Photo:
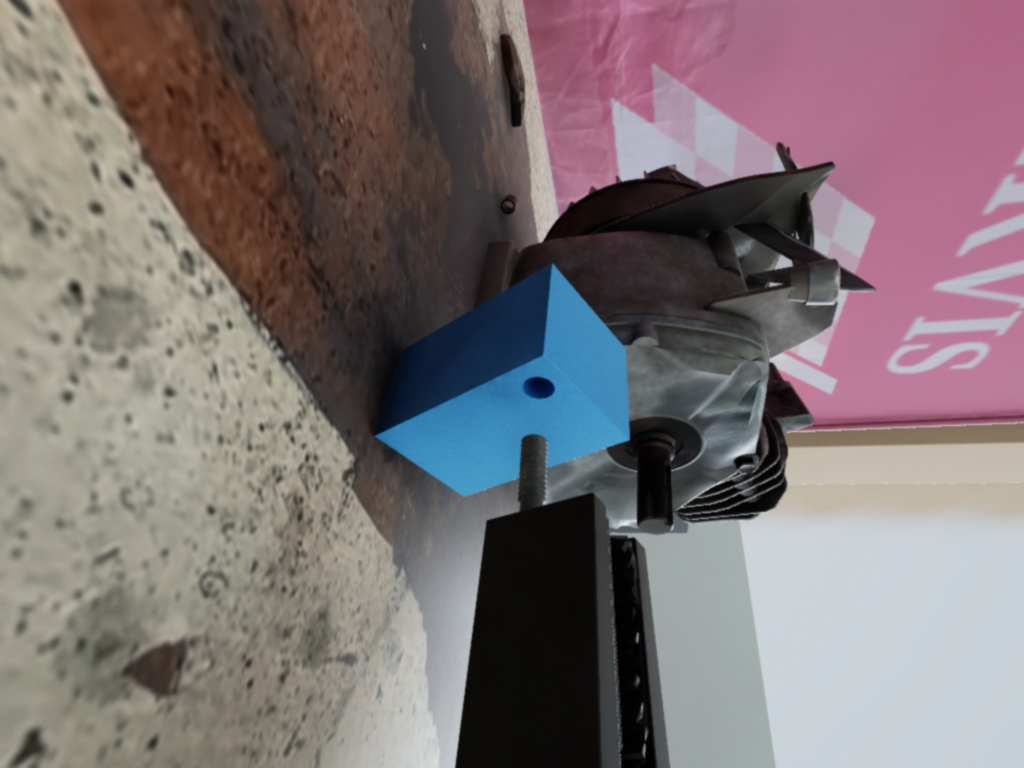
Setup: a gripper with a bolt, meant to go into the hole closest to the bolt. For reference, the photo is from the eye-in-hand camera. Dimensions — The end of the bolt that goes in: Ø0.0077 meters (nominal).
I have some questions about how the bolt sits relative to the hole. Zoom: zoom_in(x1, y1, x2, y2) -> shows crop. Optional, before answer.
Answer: zoom_in(430, 340, 640, 550)
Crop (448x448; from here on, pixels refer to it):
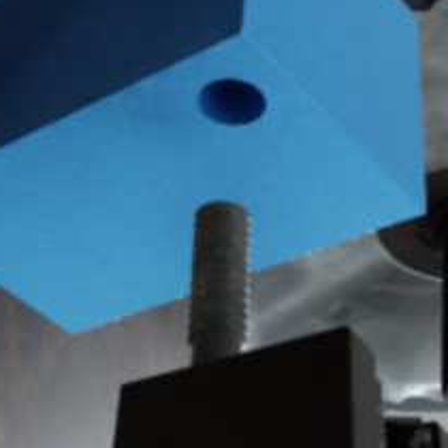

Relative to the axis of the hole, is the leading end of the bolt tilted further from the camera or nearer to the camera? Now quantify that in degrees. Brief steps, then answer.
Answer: If it were straight, the bolt would be seen about 54° from end-on
It's seen about 53° from end-on
Its rear end leans 54 - 53 = 1° nearer to the camera, so its leading end points further from the camera
=> further, 1°

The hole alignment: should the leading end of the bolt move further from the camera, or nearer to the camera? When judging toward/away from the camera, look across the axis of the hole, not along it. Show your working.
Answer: Leading end at [222, 218], hole at [231, 102]
Gap along the axis ≈ 13.6 mm
Pushed straight in, it lands at [230, 142]
Its miss has a component of 39.4 px further from the camera
Scale that way ≈ 4.56 px/mm
Offset = 39.4 / 4.56 = 8.6 mm
=> nearer

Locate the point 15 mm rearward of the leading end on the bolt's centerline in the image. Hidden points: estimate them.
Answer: [218, 312]

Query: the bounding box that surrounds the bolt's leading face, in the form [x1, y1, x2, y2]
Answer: [194, 200, 251, 235]

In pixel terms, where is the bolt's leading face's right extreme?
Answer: [251, 220]

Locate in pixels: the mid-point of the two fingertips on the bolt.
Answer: [292, 423]

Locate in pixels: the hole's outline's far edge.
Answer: [229, 125]

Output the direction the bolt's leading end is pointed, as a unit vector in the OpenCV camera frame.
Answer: [0.06, -0.74, 0.67]
